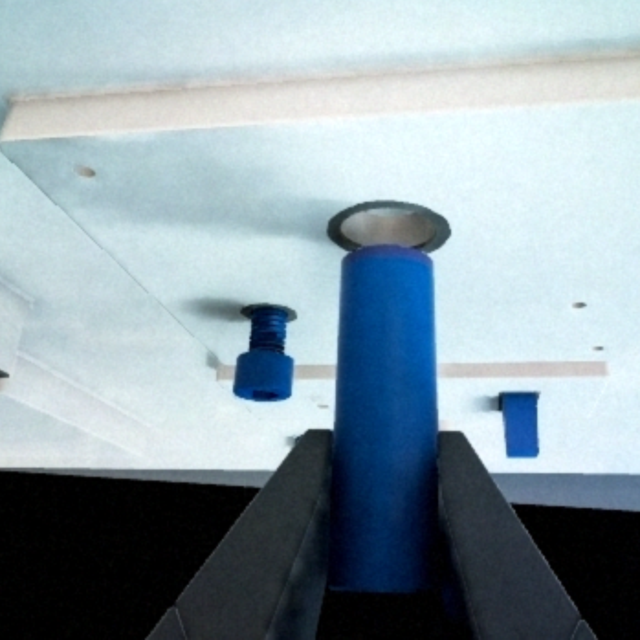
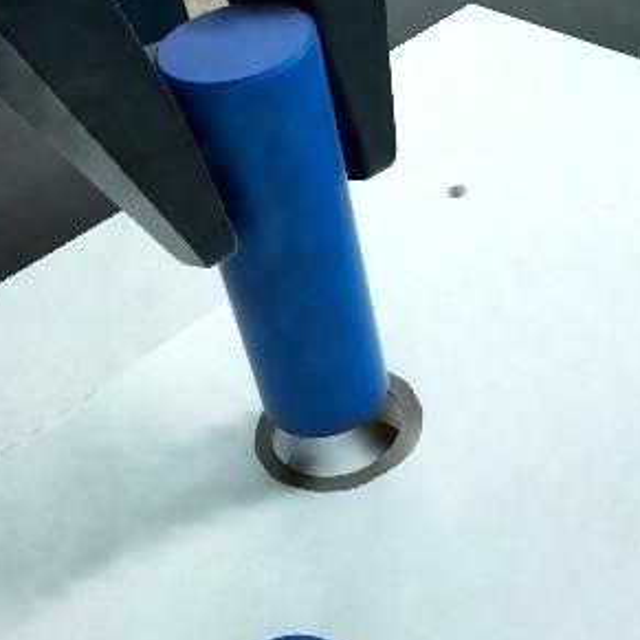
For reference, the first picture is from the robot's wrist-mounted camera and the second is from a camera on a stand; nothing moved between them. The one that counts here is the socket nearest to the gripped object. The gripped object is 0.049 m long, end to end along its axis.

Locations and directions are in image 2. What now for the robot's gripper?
It's lined up and straight, so guide it straight in.
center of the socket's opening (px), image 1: (388, 232)
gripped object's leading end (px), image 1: (387, 262)
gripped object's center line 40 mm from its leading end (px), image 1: (384, 517)
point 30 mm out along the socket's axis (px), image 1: (385, 403)
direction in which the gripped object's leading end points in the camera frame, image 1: [0.03, -0.88, 0.48]
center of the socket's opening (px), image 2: (336, 424)
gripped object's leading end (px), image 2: (325, 391)
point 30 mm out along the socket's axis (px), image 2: (283, 242)
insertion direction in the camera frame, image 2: [0.18, 0.74, 0.64]
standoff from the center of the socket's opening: 6.0 mm
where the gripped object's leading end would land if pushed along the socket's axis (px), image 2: (335, 424)
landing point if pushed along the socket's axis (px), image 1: (387, 231)
